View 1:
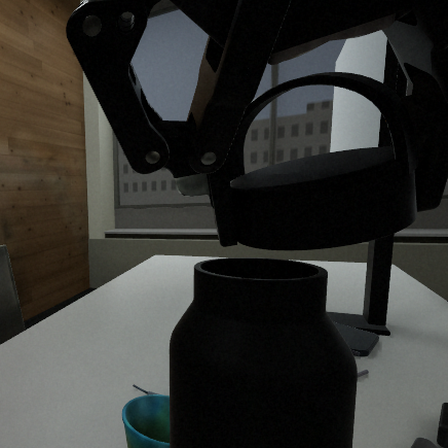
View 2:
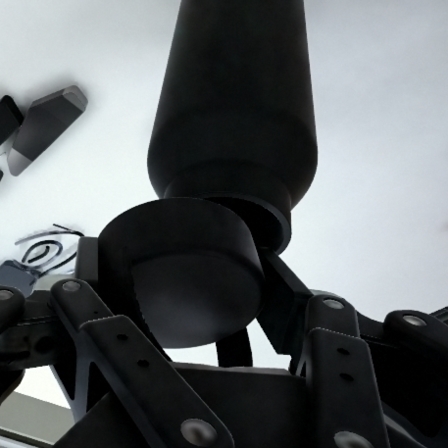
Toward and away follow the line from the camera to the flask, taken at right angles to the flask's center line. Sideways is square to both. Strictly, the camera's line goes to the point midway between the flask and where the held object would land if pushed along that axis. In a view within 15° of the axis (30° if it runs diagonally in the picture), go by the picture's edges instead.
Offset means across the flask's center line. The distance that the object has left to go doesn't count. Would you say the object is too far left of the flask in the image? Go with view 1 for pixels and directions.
No
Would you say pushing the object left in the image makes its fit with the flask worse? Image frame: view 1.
No
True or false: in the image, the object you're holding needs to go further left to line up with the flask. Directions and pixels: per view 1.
True
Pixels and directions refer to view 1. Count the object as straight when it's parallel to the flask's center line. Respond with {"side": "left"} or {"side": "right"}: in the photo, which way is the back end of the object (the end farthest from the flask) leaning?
{"side": "left"}
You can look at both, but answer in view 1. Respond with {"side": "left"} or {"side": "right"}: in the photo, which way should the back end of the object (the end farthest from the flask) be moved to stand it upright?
{"side": "right"}
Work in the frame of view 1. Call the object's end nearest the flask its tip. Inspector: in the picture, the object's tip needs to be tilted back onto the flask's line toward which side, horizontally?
Left
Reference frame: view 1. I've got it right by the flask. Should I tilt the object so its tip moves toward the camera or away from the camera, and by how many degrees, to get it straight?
Tip toward the camera, 11°
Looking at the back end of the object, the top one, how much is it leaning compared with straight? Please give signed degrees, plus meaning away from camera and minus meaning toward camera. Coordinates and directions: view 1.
-11°
